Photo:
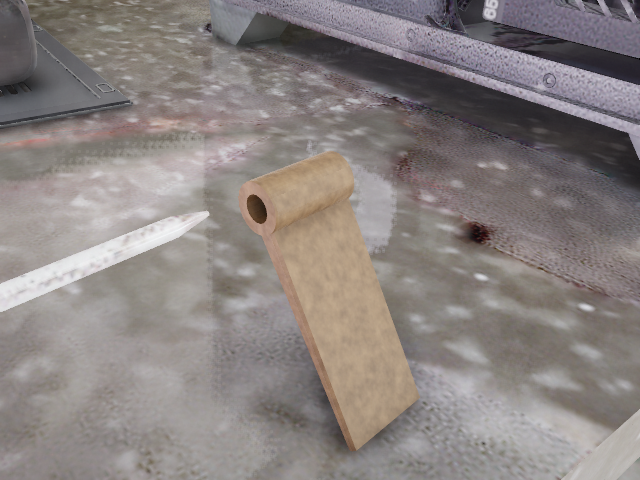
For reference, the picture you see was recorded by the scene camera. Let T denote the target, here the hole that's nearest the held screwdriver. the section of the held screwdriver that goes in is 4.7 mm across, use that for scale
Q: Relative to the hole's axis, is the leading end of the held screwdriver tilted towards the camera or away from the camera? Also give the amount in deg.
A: Towards, 1 degree
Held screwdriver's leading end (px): (207, 213)
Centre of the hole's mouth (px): (256, 209)
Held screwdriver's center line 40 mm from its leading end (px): (30, 284)
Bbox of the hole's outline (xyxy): [246, 194, 267, 223]
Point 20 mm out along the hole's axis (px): (185, 239)
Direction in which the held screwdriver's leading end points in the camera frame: [0.71, -0.35, 0.61]
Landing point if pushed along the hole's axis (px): (250, 196)
